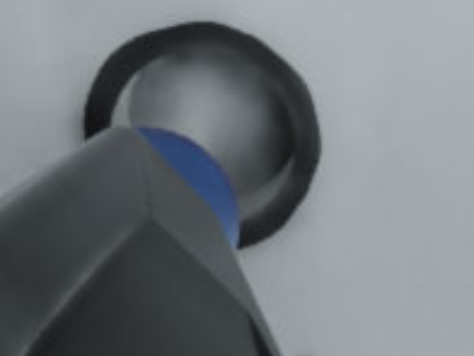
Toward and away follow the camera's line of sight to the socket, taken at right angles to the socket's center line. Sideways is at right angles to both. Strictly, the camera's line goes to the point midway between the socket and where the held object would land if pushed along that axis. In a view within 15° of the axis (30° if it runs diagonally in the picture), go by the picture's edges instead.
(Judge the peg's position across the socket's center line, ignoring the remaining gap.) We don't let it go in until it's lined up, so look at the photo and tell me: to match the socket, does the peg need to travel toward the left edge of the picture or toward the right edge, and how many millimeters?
Toward the right edge, 0.7 mm
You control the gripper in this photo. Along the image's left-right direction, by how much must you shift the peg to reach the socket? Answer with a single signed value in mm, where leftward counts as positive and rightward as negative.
-0.7 mm
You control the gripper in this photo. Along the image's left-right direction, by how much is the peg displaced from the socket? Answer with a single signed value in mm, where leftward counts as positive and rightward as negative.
+0.7 mm
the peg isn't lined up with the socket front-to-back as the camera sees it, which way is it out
back, away from the camera
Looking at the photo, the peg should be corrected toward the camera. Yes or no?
Yes
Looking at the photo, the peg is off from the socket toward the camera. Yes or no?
No
